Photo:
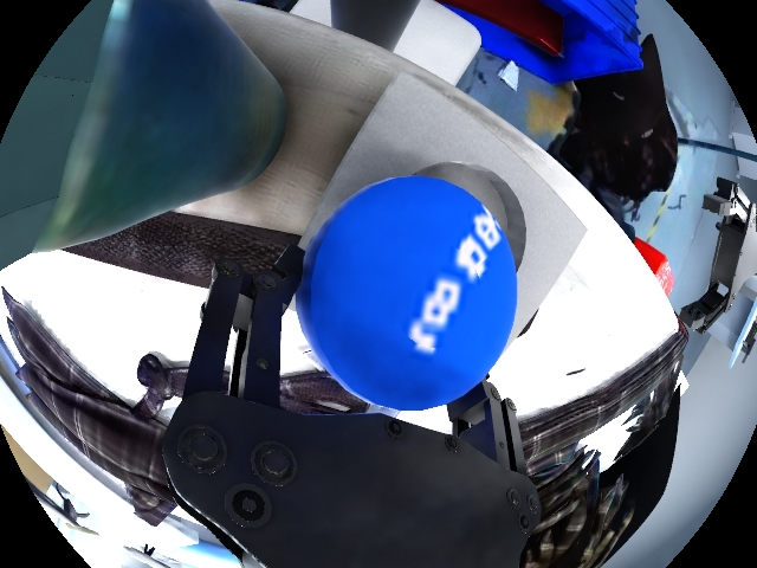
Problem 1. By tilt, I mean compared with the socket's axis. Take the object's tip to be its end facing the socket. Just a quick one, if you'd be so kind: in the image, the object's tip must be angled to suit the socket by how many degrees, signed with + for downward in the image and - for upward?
-22.2°

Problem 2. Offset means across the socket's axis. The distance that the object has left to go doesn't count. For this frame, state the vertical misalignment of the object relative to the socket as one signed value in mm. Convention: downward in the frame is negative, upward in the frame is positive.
-10.9 mm

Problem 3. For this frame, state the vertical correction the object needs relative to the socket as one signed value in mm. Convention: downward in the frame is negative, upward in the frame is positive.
+10.9 mm

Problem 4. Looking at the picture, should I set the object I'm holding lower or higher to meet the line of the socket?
higher

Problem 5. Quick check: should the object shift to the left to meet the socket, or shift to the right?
It should shift to the right.

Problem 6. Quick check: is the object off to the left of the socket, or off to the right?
It's off to the left.

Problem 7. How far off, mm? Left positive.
32.2 mm

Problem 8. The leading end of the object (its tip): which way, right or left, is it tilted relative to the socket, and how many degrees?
Left, 14.0°

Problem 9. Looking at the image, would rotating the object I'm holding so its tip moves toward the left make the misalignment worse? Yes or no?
Yes

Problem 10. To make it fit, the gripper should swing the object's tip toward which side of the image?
Right
